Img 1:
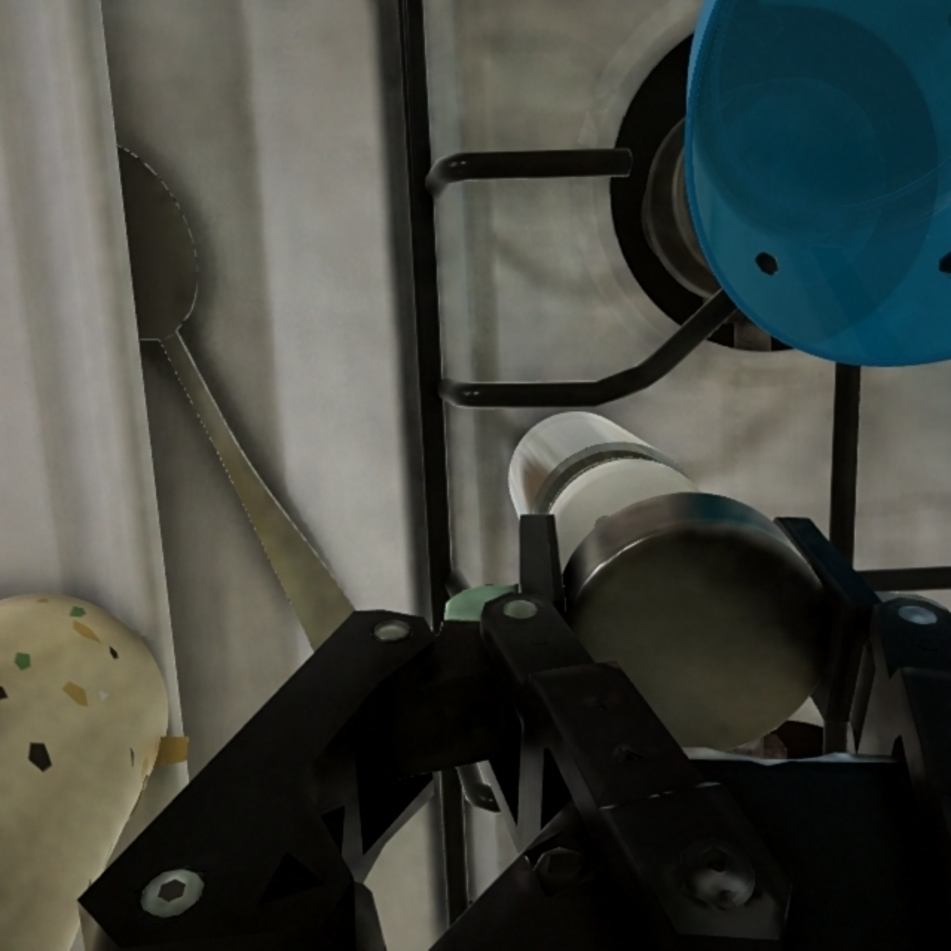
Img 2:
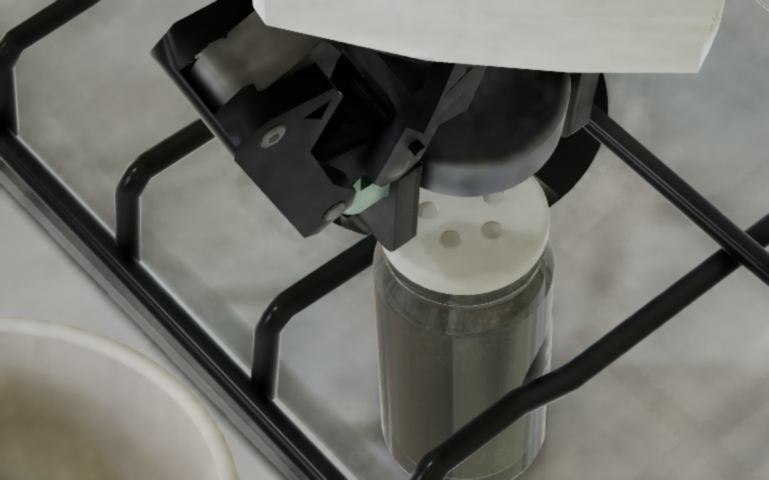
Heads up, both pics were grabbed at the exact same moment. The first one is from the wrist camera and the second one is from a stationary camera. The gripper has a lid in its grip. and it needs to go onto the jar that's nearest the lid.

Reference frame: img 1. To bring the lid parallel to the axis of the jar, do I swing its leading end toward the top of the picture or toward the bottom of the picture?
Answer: Down
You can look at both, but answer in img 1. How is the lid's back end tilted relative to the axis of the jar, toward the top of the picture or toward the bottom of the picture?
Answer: Down
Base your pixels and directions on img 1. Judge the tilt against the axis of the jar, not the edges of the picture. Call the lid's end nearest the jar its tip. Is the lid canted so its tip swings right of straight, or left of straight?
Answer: Right
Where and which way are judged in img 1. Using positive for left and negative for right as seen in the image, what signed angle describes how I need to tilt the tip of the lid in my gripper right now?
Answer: 2°
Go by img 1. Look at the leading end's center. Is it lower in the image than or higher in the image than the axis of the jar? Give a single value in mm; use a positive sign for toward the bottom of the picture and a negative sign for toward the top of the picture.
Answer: -0.1
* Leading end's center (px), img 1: [678, 605]
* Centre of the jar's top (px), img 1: [633, 551]
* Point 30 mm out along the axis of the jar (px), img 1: [667, 594]
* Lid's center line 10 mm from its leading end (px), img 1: [691, 634]
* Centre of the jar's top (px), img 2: [463, 211]
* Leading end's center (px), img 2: [463, 109]
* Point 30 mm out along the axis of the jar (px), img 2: [462, 129]
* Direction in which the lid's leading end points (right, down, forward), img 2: [-0.04, 0.45, 0.89]
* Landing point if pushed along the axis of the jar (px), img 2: [464, 210]
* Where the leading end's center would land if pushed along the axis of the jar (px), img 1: [635, 550]
